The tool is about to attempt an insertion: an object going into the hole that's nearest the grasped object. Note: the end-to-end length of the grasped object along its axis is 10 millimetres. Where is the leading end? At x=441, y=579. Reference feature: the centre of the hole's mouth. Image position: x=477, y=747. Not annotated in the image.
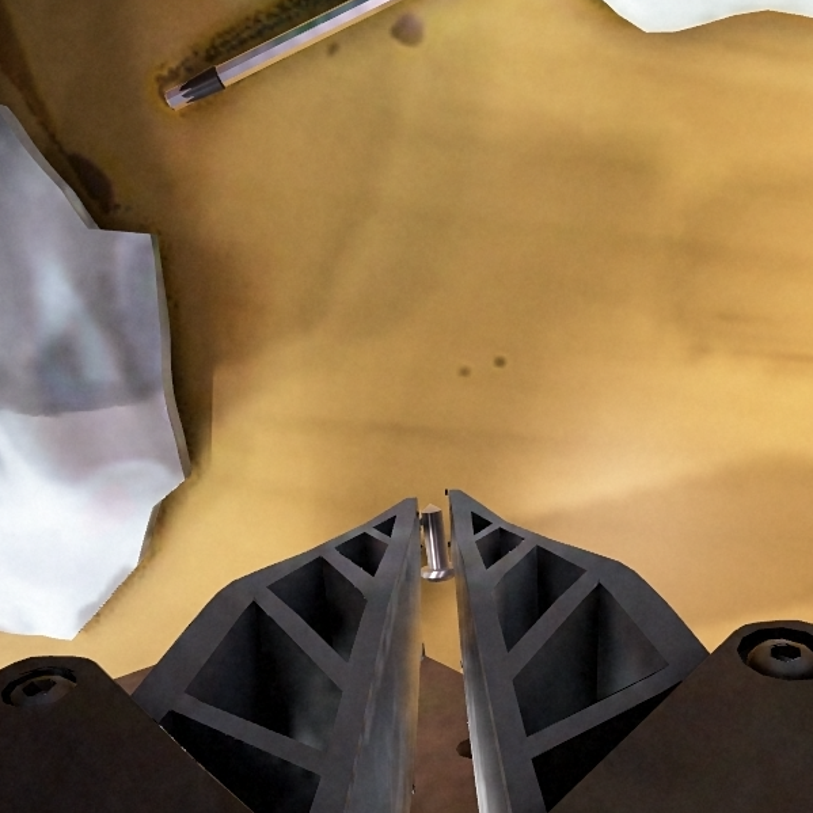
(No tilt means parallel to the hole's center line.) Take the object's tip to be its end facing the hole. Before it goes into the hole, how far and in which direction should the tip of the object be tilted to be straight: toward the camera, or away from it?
6° away from the camera

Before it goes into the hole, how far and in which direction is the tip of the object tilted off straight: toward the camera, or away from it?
6° toward the camera

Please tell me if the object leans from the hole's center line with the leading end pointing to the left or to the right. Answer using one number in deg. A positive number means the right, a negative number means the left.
0

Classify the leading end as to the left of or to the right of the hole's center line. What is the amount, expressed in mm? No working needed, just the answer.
Left, 2 mm

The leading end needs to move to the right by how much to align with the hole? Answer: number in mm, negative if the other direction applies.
2

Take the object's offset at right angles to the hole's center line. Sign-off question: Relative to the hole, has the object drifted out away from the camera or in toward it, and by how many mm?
In toward the camera, 4 mm

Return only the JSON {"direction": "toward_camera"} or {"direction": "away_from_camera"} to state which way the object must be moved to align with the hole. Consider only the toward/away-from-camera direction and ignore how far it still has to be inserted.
{"direction": "away_from_camera"}
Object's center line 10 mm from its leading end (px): x=430, y=506
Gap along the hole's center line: 28 mm
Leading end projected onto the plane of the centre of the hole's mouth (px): x=466, y=763
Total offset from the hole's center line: 4 mm
